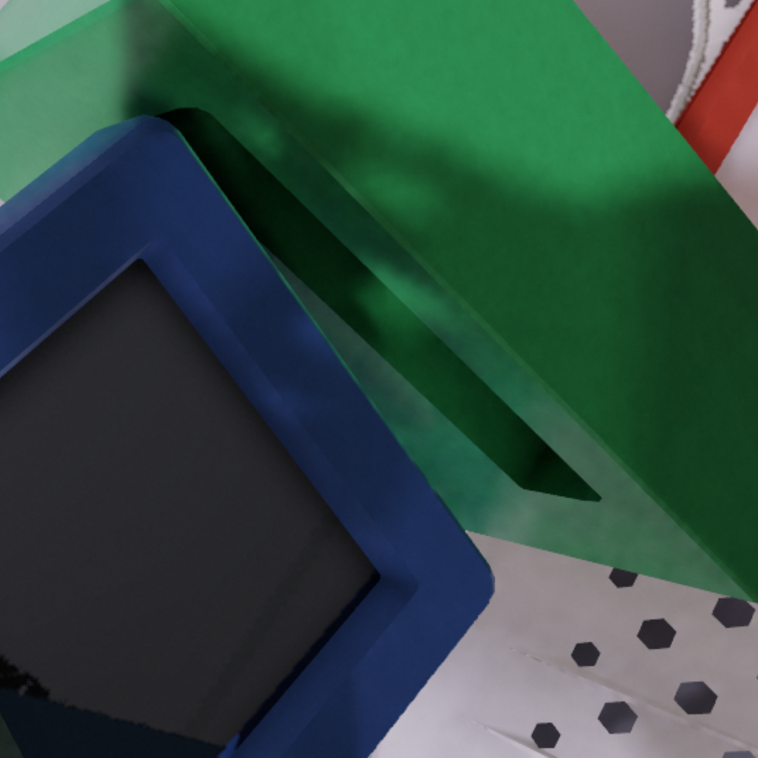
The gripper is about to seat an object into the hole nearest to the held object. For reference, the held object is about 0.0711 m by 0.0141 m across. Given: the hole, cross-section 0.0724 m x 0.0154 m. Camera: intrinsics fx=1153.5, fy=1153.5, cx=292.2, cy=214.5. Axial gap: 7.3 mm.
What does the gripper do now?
Tilt the object's tail end 11 degrees to the right and 4 degrees away from the viewer, pivoting on its leading end. Move the object 0.42 cm to the right and 0.12 cm toward the viewer. Then guide it straight in.
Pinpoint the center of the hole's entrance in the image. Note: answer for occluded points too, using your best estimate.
(384, 324)
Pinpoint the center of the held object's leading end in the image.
(320, 357)
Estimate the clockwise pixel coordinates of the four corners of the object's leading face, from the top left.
(117, 118), (169, 100), (513, 584), (440, 560)
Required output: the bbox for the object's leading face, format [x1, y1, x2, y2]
[117, 100, 513, 584]
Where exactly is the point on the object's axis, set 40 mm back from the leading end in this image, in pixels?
(60, 622)
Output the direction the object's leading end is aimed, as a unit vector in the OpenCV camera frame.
[0.66, -0.61, 0.43]
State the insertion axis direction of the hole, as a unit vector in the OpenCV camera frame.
[0.52, -0.76, 0.39]
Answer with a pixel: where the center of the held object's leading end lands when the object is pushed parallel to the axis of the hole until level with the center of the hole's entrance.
(352, 308)
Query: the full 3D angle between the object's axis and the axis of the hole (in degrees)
12 degrees
